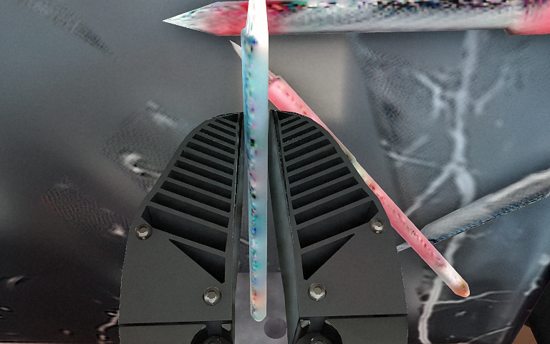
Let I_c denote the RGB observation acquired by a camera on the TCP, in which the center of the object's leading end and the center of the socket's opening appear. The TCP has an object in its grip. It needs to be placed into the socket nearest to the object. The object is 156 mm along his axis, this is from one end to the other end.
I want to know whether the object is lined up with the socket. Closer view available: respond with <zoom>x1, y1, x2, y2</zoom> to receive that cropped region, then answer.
<zoom>200, 244, 300, 344</zoom>
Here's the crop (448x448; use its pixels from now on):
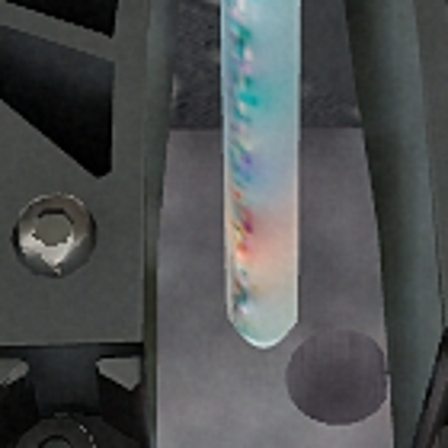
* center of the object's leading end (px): (264, 329)
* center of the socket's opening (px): (339, 376)
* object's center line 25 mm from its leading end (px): (263, 191)
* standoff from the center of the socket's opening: 0.98 cm
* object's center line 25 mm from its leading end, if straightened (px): (246, 180)
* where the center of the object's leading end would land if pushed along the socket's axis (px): (270, 380)

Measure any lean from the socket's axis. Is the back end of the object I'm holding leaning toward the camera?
Yes.

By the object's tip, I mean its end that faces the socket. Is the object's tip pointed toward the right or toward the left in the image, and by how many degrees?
Toward the left, 3°

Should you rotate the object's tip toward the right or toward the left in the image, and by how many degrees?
Toward the right, 3°

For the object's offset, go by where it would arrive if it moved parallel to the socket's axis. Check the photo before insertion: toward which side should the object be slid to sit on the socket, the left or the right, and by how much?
The right, 7.1 mm

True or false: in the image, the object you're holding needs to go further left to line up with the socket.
False
